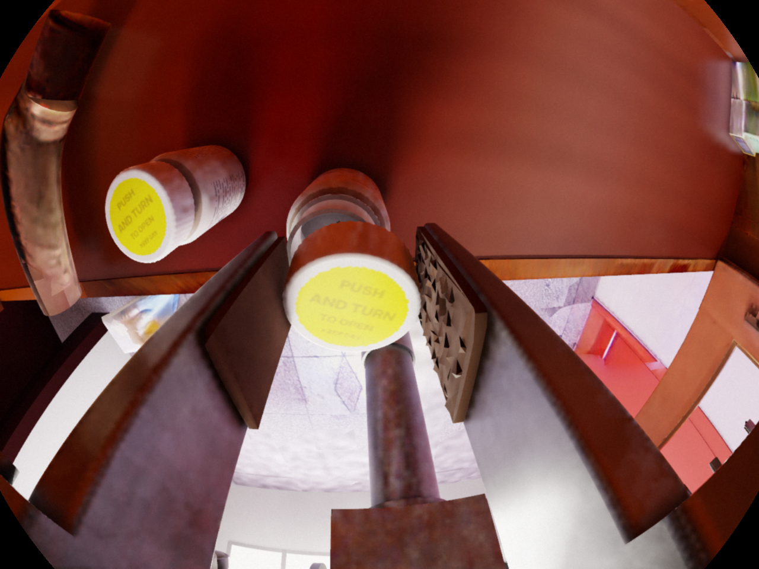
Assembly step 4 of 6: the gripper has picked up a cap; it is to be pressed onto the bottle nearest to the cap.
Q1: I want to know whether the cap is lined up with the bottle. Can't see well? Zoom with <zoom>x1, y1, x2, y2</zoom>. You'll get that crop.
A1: <zoom>250, 140, 500, 390</zoom>
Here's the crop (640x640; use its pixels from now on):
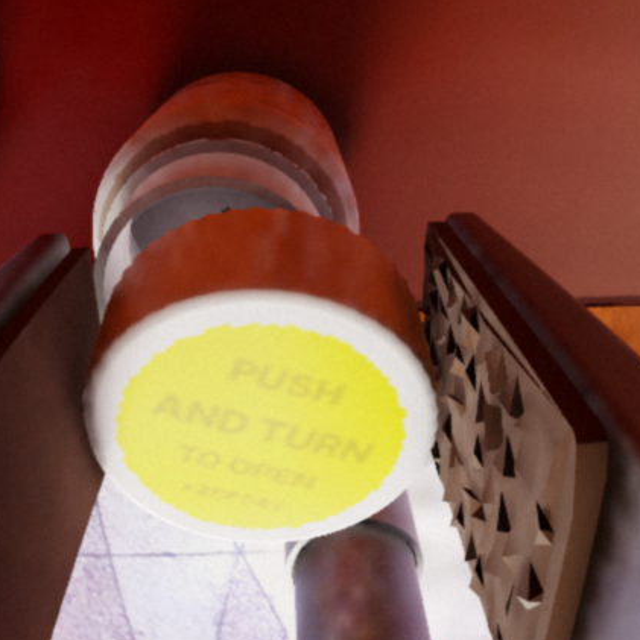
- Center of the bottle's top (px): (212, 293)
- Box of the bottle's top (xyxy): [94, 176, 334, 399]
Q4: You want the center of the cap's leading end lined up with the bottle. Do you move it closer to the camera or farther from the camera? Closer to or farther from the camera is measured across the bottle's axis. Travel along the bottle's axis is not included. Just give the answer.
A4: Closer
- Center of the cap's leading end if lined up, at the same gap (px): (205, 326)
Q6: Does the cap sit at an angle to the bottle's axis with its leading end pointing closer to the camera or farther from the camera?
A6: Closer
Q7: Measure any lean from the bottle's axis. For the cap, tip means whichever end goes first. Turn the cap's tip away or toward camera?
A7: away
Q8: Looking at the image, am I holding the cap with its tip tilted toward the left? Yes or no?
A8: Yes
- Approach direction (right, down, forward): [-0.06, -0.48, 0.88]
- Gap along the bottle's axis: 0.96 cm
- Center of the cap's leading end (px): (262, 349)
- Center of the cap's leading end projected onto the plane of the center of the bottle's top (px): (263, 315)
